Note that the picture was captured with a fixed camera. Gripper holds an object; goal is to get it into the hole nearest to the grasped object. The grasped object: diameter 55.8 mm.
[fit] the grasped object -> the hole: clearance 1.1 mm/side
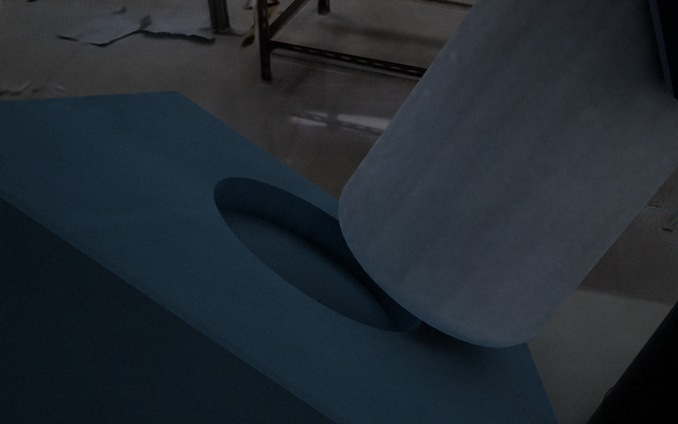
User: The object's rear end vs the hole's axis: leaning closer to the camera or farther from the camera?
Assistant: Closer
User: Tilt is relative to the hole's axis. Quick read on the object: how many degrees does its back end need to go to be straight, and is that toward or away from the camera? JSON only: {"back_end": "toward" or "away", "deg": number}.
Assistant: {"back_end": "away", "deg": 14}
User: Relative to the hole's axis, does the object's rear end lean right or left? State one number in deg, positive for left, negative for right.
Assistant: 1
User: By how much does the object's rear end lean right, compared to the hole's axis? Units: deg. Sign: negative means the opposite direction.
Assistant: -1
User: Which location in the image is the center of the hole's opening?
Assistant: (321, 248)
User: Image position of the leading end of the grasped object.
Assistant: (433, 262)
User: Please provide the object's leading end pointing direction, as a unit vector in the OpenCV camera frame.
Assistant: [-0.47, 0.74, 0.48]
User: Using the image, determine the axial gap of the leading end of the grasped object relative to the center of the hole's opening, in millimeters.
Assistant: 12
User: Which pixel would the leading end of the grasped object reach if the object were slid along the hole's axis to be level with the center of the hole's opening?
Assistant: (405, 299)
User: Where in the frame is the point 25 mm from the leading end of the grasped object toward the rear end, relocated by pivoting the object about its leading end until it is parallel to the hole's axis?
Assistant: (497, 177)
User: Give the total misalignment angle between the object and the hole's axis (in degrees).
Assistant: 14
